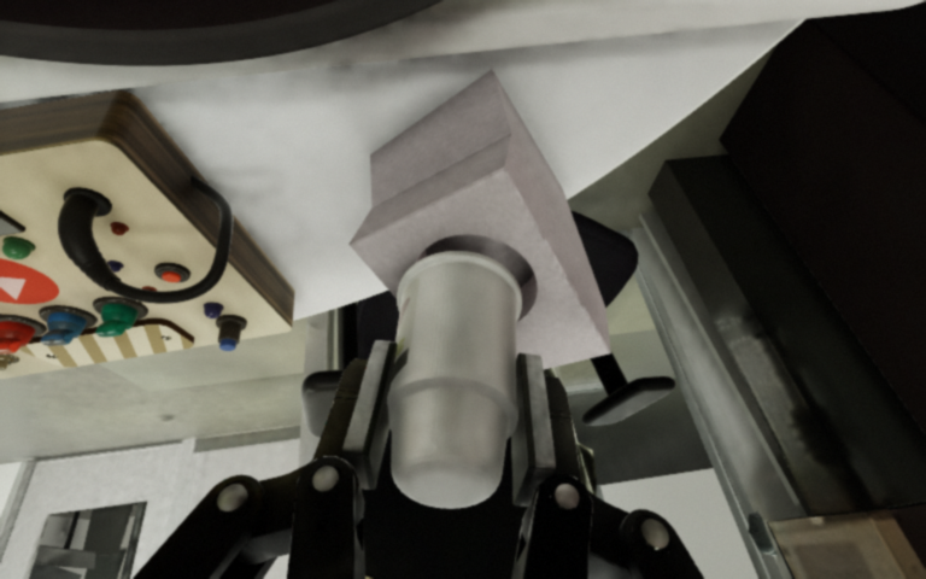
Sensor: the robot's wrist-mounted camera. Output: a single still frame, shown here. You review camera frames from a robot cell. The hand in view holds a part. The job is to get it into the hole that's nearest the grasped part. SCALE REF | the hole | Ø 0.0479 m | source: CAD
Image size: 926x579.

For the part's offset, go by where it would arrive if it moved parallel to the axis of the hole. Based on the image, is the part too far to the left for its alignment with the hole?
Yes
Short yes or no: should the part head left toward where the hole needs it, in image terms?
No
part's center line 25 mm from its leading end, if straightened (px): x=446, y=351
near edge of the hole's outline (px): x=486, y=236
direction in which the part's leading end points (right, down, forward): [0.04, -0.64, 0.77]
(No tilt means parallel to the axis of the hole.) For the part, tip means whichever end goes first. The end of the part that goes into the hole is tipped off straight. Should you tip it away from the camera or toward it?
toward
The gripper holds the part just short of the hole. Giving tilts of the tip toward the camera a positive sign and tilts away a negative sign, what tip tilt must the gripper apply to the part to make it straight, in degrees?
+2°
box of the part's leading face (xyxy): [397, 250, 521, 343]
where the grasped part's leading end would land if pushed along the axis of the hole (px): x=462, y=290
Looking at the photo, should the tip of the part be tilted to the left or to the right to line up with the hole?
To the right.
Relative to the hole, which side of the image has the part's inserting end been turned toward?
Left
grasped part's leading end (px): x=459, y=301
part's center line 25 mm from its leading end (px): x=455, y=350
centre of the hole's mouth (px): x=473, y=287
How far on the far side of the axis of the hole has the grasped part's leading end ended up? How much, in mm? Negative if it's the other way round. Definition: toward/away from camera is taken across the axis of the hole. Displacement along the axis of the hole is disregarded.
+2.9
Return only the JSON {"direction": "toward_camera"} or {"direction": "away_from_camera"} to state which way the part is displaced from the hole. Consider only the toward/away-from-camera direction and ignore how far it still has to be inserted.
{"direction": "away_from_camera"}
